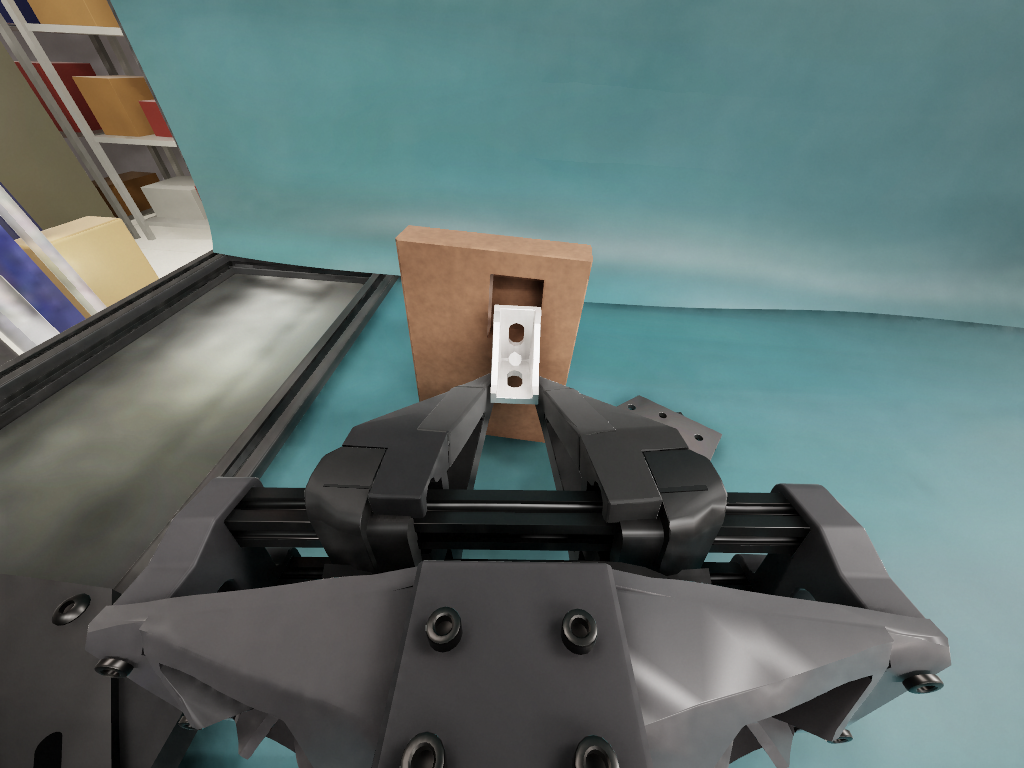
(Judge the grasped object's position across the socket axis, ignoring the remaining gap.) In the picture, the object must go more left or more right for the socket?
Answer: More left
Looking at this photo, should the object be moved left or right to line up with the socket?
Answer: It should be moved left.
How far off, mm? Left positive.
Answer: -2.8 mm
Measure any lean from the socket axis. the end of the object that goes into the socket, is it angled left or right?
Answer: left
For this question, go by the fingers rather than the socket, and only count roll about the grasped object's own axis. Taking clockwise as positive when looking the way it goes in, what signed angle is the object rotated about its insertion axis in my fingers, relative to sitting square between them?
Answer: 2°
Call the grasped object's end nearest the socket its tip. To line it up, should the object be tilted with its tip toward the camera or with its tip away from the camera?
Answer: Tilt it 2° with its tip toward the camera.
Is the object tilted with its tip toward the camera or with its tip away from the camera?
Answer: It's tilted 2° with its tip away from the camera.
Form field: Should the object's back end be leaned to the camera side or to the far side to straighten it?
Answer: The back end should be leaned 2° to the far side.
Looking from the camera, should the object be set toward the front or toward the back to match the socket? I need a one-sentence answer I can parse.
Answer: It should be set toward the front.
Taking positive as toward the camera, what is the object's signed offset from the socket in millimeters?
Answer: -7.3 mm
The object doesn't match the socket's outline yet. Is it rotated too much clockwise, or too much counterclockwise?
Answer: It's rotated too much counterclockwise.
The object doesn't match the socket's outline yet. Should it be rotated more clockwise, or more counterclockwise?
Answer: It should be rotated more clockwise.
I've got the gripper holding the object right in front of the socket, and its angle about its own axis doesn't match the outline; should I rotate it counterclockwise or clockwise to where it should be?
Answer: Rotate it 2° clockwise.
